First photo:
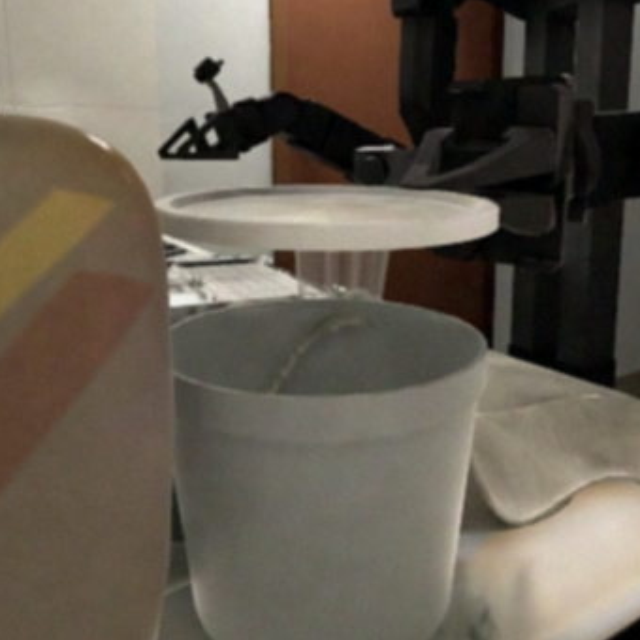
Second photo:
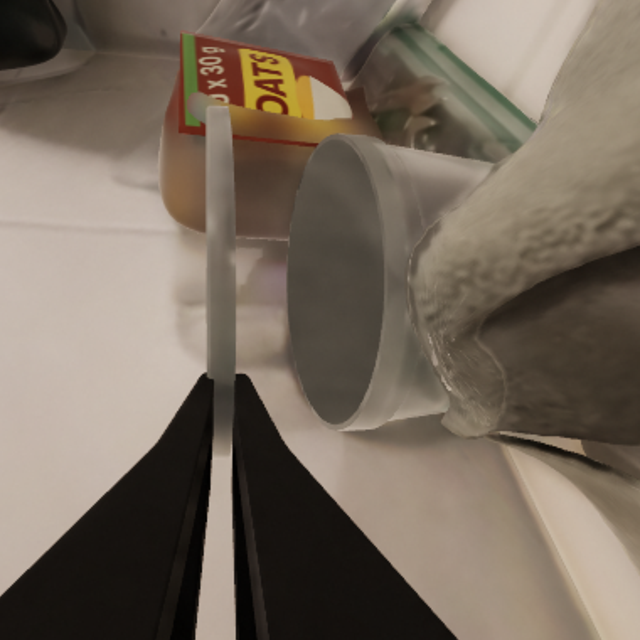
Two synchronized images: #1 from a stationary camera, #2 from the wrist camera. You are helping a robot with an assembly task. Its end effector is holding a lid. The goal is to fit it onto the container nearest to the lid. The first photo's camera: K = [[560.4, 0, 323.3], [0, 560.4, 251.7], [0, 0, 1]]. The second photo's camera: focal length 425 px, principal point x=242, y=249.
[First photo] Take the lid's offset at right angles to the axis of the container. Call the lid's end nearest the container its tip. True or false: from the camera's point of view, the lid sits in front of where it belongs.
False

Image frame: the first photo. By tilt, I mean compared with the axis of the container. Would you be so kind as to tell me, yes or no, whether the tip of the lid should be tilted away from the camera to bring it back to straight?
No

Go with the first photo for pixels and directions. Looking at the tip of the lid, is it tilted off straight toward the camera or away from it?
Away

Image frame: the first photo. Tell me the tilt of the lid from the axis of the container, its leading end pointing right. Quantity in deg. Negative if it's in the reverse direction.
-1

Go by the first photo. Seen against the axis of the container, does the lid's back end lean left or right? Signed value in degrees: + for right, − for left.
1
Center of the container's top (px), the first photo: x=319, y=334
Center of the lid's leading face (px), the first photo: x=325, y=218
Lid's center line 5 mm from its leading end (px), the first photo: x=325, y=204
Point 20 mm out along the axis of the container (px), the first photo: x=319, y=277
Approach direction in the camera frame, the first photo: [0.01, 0.99, 0.14]
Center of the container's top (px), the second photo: x=320, y=278
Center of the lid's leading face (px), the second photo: x=224, y=277
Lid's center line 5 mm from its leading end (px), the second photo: x=211, y=277
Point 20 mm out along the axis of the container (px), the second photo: x=271, y=277
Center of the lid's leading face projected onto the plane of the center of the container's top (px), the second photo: x=329, y=279
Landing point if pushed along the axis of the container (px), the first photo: x=325, y=326
